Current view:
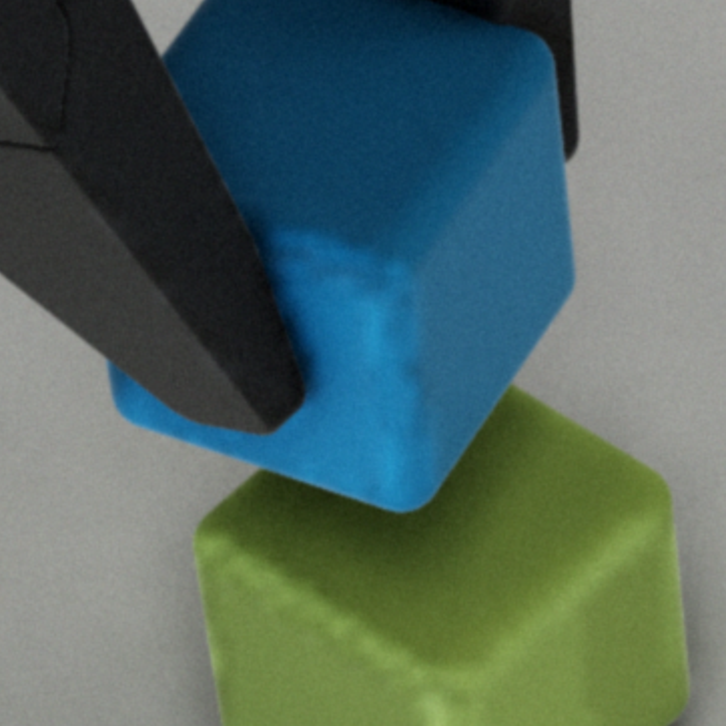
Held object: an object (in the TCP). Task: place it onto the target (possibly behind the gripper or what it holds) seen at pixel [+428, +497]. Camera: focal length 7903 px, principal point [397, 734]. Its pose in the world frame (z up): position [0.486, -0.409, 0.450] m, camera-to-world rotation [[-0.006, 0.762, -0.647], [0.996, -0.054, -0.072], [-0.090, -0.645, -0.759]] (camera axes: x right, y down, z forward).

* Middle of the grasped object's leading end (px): [348, 359]
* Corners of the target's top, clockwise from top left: [184, 522], [419, 318], [673, 471], [438, 682]
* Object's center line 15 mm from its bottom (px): [328, 212]
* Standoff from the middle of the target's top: 10.6 mm
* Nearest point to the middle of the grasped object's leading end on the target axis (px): [415, 398]
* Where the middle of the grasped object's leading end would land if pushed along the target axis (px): [361, 458]
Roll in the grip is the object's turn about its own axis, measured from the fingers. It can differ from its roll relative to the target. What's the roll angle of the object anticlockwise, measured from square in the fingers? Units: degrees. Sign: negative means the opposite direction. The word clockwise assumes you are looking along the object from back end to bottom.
12
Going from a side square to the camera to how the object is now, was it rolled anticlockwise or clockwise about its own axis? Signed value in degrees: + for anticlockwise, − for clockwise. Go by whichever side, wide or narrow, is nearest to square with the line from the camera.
-34
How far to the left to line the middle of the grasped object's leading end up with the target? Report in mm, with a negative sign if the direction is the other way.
-4.4
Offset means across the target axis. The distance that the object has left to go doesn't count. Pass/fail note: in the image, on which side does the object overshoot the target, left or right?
Left
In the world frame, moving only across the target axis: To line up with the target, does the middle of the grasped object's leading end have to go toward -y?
No
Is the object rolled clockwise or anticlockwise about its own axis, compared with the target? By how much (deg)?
14 degrees anticlockwise
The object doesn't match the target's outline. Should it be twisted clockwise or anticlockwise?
clockwise
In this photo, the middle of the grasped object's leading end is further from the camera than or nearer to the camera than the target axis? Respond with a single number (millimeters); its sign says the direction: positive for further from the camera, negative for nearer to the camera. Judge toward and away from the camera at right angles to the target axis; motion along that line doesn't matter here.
4.6
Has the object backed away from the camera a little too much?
Yes
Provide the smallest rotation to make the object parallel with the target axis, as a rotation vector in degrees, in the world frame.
[0, 0, 0]
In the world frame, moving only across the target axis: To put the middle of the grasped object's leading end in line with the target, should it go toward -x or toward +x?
+x
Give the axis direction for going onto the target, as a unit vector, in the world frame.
[0.00, 0.00, -1.00]
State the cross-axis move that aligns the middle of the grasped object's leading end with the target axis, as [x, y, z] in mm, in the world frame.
[4.2, 4.9, 0.0]
